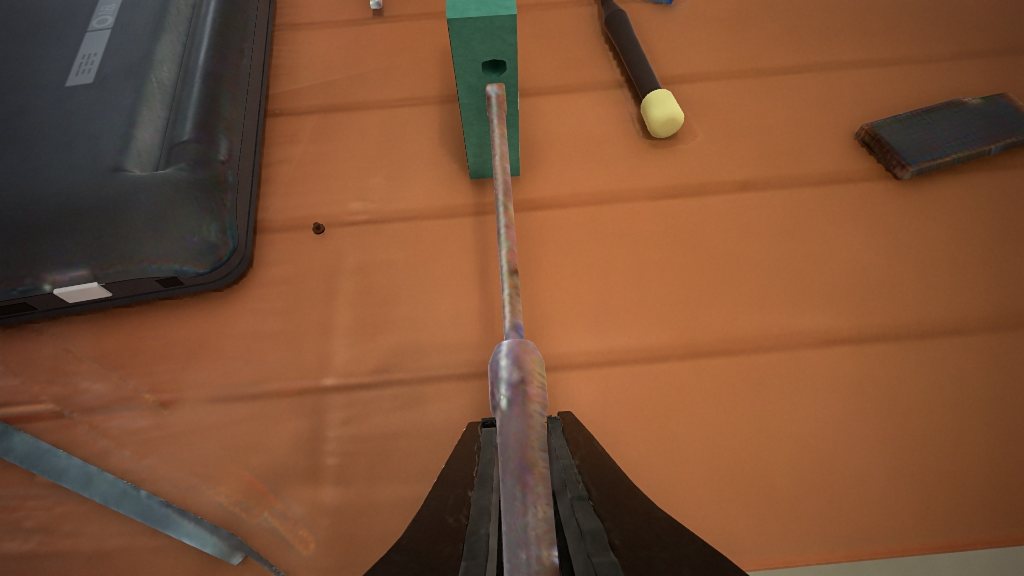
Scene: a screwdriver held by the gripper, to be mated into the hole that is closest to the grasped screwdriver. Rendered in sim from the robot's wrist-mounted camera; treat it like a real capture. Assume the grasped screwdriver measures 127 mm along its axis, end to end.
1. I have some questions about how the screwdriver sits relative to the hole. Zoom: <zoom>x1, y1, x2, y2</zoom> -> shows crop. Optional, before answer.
<zoom>420, 10, 580, 170</zoom>
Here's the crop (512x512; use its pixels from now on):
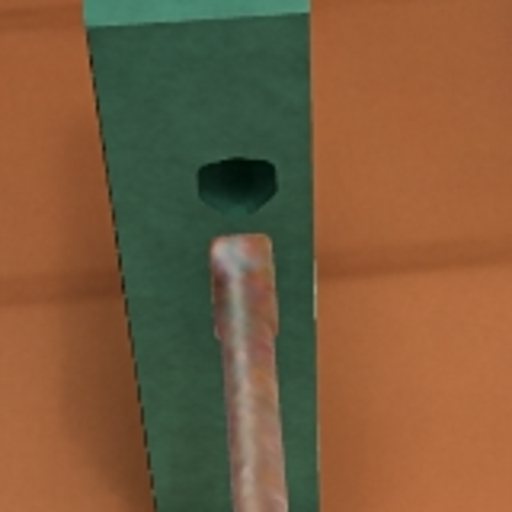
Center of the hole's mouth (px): [237, 188]
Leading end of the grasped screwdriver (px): [240, 243]
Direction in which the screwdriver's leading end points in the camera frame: [-0.07, -0.90, 0.42]
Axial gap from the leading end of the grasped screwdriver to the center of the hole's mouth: 10 mm
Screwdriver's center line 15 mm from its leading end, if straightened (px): [249, 368]
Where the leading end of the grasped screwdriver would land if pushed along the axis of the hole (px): [234, 169]
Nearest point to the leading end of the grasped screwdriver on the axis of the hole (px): [242, 261]

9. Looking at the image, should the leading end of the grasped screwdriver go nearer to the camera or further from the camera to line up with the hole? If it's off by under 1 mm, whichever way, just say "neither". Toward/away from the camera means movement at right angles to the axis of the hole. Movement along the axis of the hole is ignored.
Further

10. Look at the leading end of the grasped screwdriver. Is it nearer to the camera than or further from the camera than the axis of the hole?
Nearer

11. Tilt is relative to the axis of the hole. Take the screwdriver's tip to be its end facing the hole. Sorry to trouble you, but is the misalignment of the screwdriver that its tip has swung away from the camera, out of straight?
No

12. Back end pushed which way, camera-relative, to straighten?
Toward the camera.
